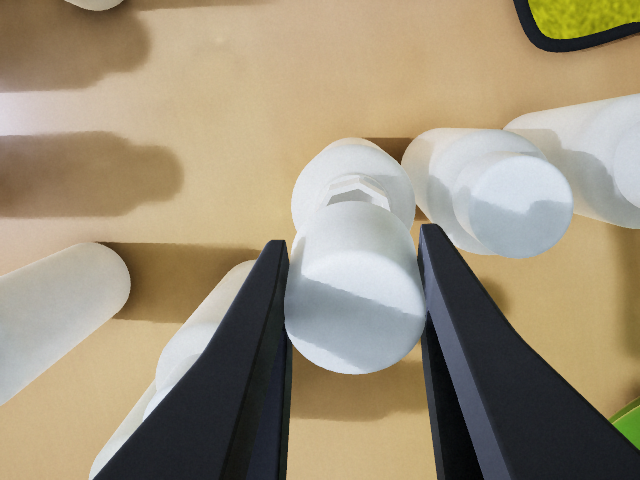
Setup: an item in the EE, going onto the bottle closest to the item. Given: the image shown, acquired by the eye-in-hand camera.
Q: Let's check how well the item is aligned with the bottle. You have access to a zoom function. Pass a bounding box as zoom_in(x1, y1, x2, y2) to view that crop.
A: zoom_in(220, 130, 450, 360)
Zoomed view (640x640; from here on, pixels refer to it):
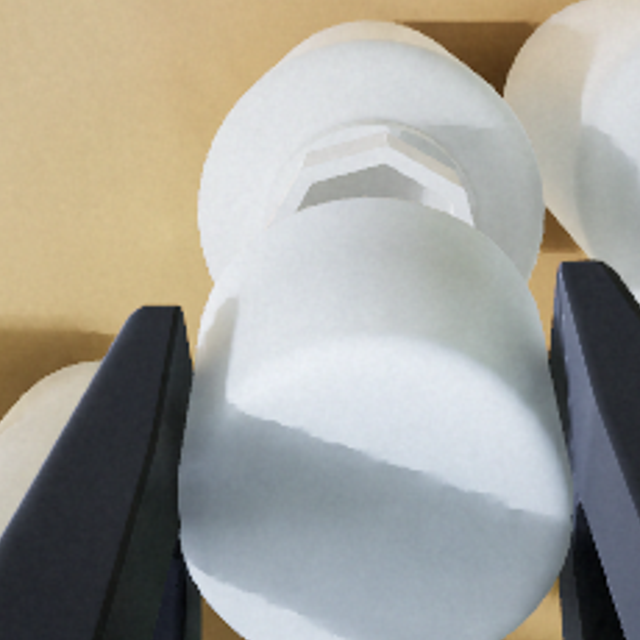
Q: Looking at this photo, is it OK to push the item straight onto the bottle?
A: No. Swing the item's back end 15° up in the image, pivoting on its leading end. Shift the item 3.0 mm up in the image. Then guide it straight on.
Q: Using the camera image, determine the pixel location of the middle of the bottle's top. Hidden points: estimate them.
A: [372, 259]
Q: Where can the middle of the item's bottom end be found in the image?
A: [370, 354]
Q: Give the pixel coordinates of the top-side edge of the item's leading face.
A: [372, 194]
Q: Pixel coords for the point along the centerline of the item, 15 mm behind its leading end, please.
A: [372, 459]
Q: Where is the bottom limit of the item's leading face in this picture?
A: [367, 501]
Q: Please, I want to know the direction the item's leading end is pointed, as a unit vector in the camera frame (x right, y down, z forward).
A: [0.04, -0.43, 0.90]
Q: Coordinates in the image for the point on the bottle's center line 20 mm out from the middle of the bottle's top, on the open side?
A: [373, 301]
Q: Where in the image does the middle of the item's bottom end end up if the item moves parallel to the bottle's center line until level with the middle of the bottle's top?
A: [369, 292]
